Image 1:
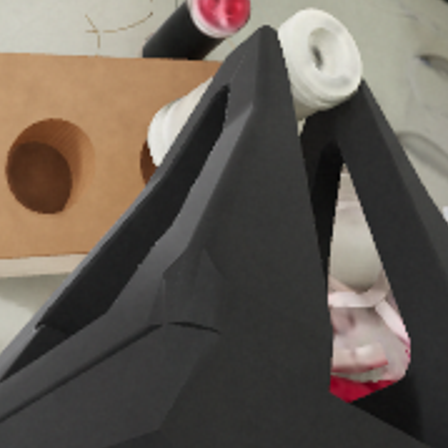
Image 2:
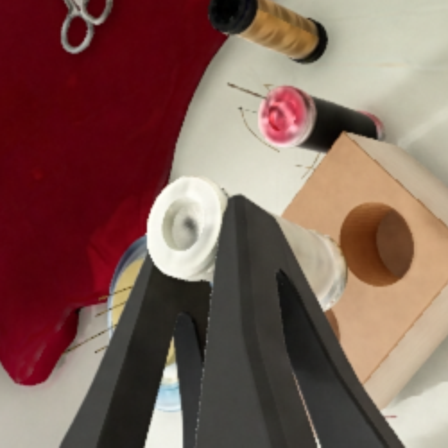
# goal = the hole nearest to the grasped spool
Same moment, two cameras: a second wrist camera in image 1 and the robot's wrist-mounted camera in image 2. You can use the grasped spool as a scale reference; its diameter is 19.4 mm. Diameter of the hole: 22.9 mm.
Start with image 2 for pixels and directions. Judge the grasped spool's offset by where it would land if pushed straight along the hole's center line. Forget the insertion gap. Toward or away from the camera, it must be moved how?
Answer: Toward the camera
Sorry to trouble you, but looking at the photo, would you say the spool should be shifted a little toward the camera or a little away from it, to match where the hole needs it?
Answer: toward
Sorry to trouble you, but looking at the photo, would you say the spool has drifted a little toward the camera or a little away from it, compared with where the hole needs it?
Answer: away
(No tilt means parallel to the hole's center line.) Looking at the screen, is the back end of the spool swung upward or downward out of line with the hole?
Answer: upward
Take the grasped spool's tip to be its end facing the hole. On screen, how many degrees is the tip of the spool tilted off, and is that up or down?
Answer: 11°, down
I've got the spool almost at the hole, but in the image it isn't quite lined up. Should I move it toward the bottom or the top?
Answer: top
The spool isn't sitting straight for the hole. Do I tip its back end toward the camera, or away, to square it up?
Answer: Away
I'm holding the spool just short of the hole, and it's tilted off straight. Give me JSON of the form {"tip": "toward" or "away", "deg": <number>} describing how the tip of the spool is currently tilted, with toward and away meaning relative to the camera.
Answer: {"tip": "away", "deg": 5}
